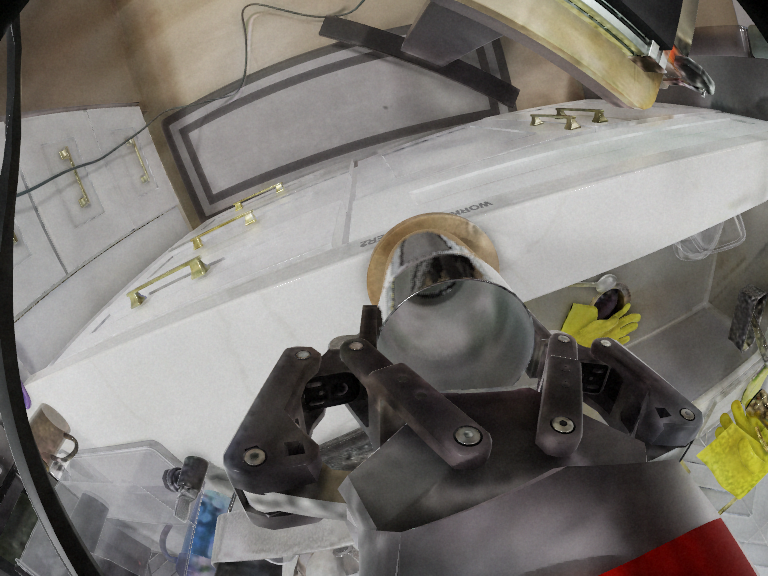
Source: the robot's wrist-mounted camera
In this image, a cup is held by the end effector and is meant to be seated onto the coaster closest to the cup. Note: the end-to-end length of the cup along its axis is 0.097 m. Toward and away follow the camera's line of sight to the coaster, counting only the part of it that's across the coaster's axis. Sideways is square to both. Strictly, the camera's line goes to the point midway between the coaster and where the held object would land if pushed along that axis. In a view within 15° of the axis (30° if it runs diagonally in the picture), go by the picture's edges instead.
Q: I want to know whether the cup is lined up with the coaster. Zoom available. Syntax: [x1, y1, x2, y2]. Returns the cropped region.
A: [250, 130, 630, 510]
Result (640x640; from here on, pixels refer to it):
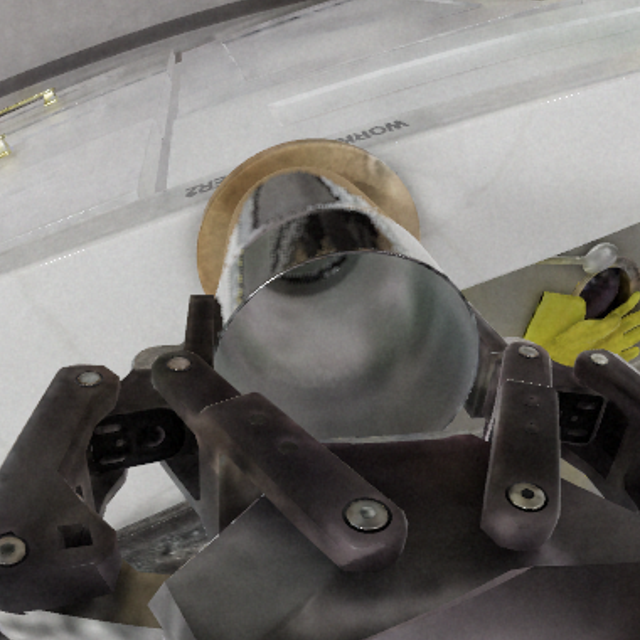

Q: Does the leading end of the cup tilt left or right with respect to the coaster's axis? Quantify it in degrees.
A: Right, 1.1°

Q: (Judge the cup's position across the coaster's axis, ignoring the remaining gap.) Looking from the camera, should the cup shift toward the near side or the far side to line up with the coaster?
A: Far side

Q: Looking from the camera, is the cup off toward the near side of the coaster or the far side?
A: Near side
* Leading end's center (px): (299, 230)
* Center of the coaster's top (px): (313, 256)
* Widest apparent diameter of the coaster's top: 229 px
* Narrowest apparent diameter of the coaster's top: 200 px
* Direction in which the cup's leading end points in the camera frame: [-0.01, -0.41, 0.91]
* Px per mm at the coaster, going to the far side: 2.1
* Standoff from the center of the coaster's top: 8 mm
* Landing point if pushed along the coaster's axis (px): (295, 222)
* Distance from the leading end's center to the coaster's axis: 18 mm
